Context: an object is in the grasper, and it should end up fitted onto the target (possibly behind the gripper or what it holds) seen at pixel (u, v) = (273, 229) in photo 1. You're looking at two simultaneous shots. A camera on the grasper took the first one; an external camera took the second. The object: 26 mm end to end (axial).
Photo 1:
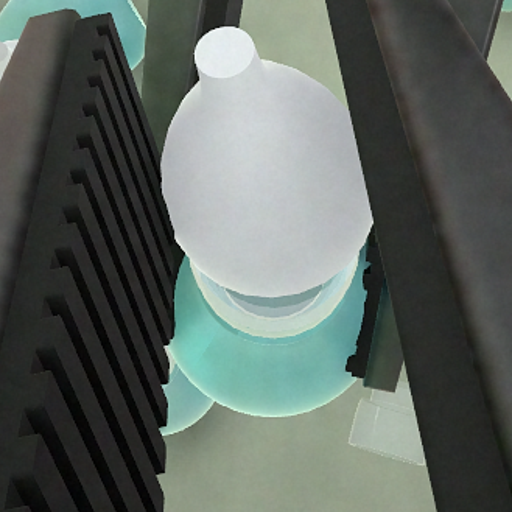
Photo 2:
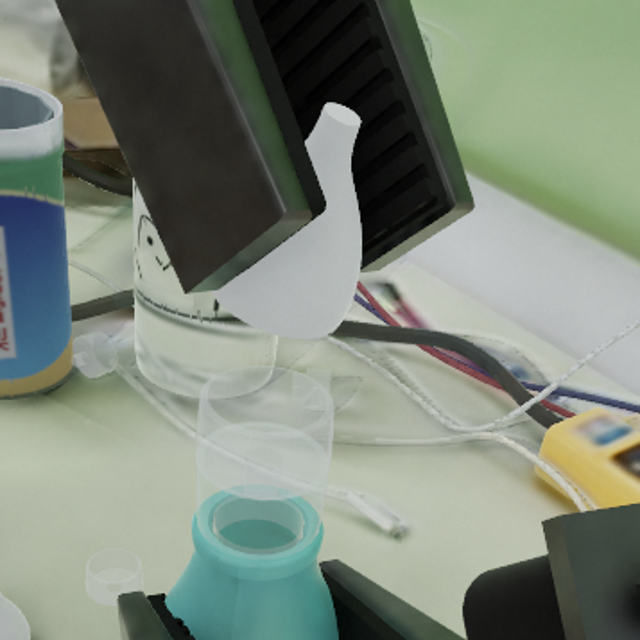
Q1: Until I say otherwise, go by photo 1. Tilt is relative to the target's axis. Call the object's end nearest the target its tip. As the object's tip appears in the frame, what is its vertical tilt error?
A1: Tip tilted down

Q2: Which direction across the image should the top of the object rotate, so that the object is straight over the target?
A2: Right
